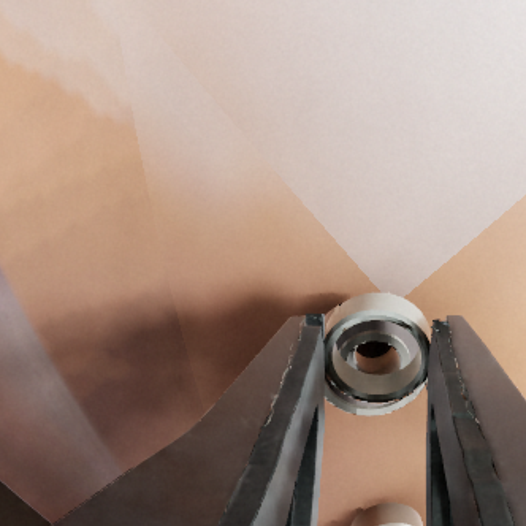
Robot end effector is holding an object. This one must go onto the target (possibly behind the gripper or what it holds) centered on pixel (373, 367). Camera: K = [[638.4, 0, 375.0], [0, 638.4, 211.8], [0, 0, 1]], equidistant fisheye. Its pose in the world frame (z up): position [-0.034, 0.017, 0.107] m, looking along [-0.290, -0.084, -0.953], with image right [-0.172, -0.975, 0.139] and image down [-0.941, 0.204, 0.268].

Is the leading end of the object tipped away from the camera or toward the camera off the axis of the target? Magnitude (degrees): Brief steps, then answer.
Leading end at (377,338)
10 mm back along its center line: (375,371)
If it were straight, that would be at (387,367)
The difference has a component of 1.1 px away from the camera
At about 5.61 px/mm, that's 1.1 / 5.61 = 0.2 mm
Its tail end leans asin(0.2 / 10) = 1° that way, so its leading end points toward the camera
Answer: toward, 1 deg

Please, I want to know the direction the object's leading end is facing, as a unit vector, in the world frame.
[0.03, -0.18, -0.98]

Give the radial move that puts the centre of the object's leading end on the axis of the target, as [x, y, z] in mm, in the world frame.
[-7.5, 1.5, 0.0]

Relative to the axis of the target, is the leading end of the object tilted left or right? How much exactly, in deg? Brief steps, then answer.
Leading end at (377,338)
10 mm back along its center line: (375,371)
If it were straight, that would be at (387,367)
The difference has a component of 12.0 px left
At about 6.6 px/mm, that's 12.0 / 6.6 = 1.8 mm
Its tail end leans asin(1.8 / 10) = 10° that way, so its leading end points right
Answer: right, 10 deg

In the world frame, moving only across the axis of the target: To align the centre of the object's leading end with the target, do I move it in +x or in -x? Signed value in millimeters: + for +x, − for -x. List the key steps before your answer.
Move right ≈ -2.1 mm, along [0.08, -1.00, 0.00]
Move away from the camera ≈ 7.4 mm, along [-1.00, -0.08, 0.00]
x: -2.1 × 0.08 + 7.4 × -1.0 = -7.6 mm
Answer: -7.6

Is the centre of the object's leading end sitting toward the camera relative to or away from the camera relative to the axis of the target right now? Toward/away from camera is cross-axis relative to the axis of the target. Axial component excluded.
toward

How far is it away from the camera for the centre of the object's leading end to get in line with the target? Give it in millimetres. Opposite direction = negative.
7.4

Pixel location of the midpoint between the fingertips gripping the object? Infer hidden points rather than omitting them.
(376,347)

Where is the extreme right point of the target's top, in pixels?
(432,349)

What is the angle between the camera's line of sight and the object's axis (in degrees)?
31 deg

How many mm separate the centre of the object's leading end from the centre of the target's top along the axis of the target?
3.8 mm

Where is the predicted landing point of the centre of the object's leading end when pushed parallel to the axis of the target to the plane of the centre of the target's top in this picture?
(374,328)
